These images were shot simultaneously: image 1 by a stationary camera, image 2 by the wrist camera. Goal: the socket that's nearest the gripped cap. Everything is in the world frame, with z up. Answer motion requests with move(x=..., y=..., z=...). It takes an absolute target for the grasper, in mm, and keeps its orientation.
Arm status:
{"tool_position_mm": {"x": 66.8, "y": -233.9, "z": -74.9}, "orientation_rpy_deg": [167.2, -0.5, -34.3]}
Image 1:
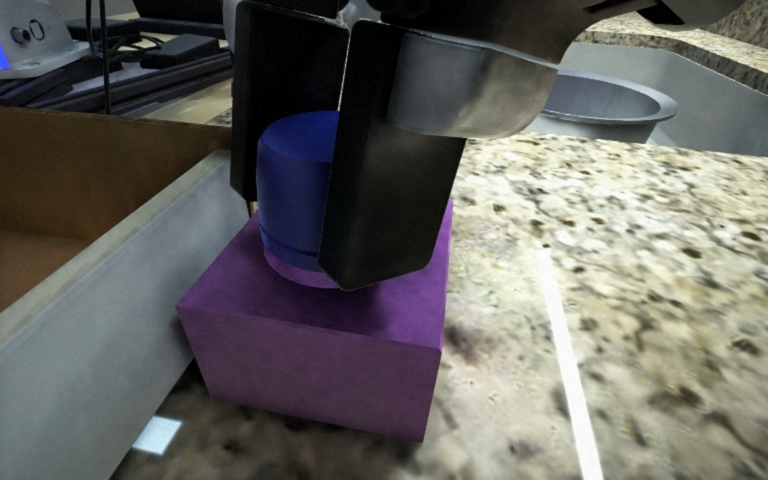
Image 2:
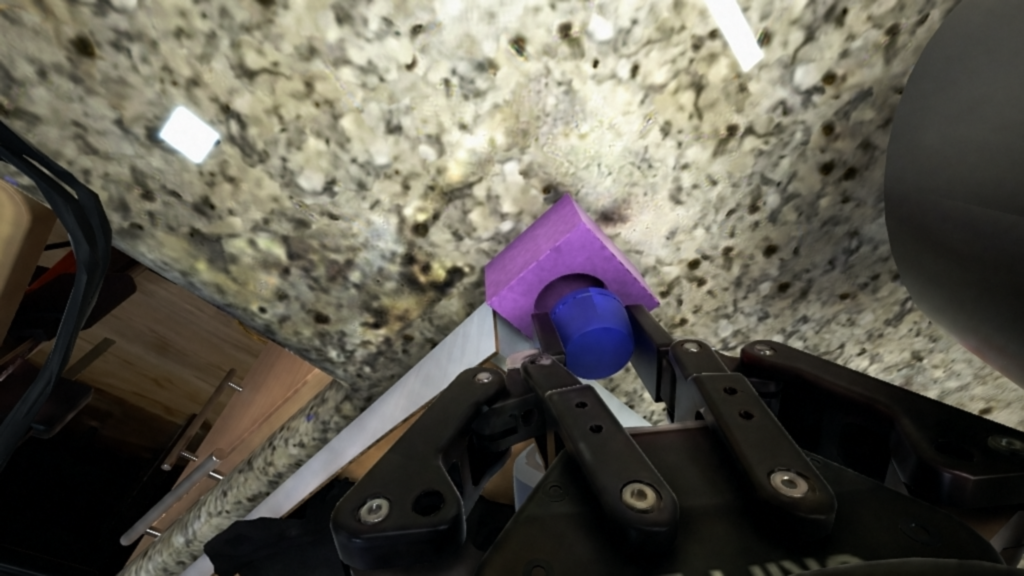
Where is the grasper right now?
{"x": 66.8, "y": -233.9, "z": -74.9}

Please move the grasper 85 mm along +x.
move(x=151.8, y=-233.9, z=-74.9)
